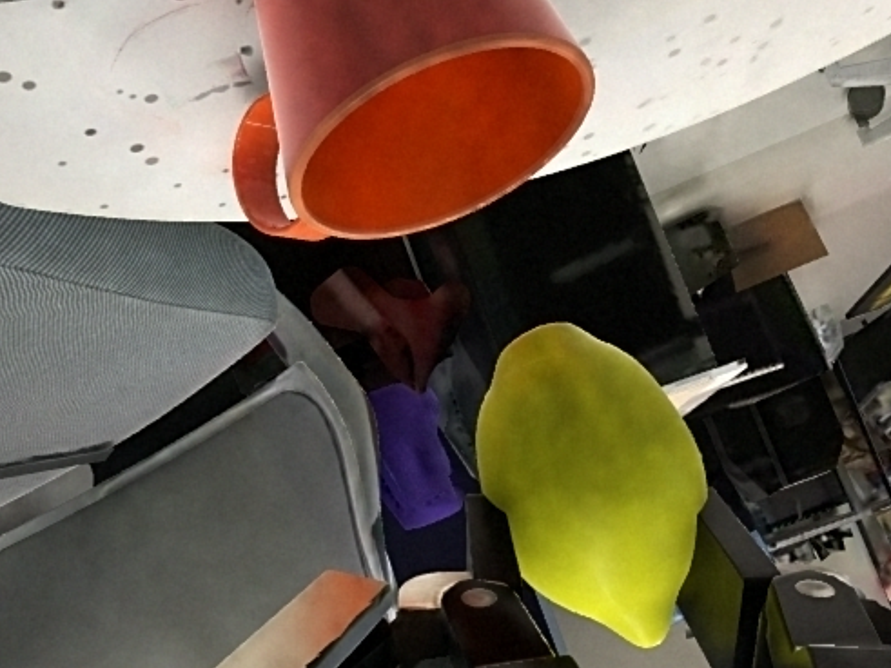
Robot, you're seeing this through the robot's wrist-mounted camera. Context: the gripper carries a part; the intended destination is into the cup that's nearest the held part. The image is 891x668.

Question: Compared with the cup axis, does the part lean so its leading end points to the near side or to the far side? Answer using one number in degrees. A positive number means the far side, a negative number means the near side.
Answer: -4
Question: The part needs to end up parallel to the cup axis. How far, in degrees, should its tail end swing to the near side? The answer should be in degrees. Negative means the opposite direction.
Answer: 4
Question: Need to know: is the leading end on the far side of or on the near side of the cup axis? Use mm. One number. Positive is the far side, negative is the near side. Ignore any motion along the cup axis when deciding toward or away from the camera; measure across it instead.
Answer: 7.0
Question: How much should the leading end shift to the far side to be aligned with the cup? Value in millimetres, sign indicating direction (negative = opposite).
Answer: -7.0
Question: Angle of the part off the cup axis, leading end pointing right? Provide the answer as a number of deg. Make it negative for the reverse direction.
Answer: 1
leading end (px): [533, 330]
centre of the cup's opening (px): [444, 154]
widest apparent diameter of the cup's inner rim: 305 px
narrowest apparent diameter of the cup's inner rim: 145 px
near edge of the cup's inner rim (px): [411, 76]
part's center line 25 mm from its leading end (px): [581, 458]
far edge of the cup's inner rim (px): [467, 210]
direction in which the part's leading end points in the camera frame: [-0.34, -0.94, 0.04]
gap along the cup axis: 34.5 mm
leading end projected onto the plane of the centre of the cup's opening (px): [468, 163]
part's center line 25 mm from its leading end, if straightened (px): [583, 456]
